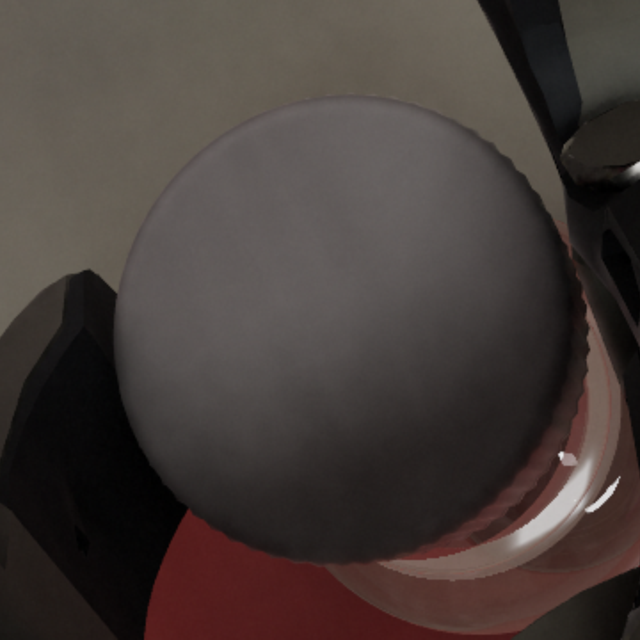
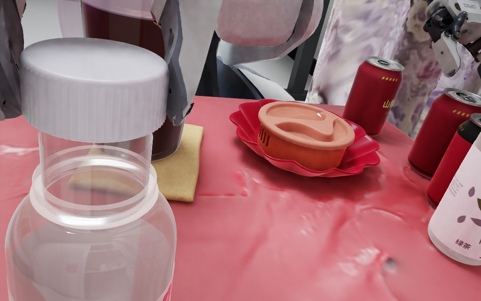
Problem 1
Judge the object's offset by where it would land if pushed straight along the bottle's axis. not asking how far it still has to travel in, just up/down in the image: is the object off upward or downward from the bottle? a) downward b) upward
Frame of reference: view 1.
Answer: b
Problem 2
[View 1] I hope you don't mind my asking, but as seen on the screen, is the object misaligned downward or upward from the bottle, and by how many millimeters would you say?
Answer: Upward, 4 mm
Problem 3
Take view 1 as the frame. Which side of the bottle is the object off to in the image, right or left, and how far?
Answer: Left, 1 mm
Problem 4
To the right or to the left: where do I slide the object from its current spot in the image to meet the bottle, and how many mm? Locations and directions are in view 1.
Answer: To the right, 1 mm
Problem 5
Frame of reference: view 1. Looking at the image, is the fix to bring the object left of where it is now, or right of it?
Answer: The fix is to bring it right.
